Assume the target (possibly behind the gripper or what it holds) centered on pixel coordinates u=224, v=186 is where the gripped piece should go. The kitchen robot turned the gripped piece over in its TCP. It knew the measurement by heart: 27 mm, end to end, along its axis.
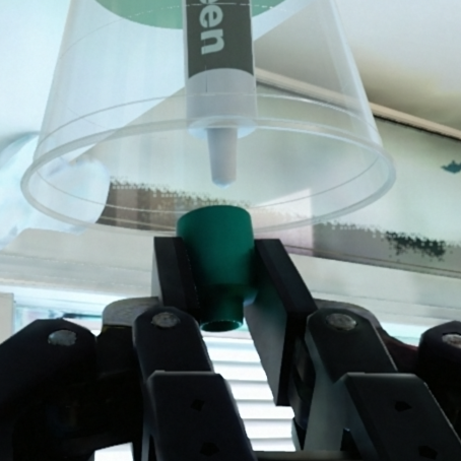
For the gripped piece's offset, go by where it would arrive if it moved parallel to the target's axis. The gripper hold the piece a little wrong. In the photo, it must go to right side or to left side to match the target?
Right side
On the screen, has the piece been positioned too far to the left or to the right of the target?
It has been positioned too far to the left.
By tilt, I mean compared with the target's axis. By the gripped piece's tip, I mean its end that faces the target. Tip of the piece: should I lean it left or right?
Right.
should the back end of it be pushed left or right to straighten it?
left
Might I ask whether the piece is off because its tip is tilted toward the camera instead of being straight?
No
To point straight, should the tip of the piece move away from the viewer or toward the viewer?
toward
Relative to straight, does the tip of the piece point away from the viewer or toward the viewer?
away
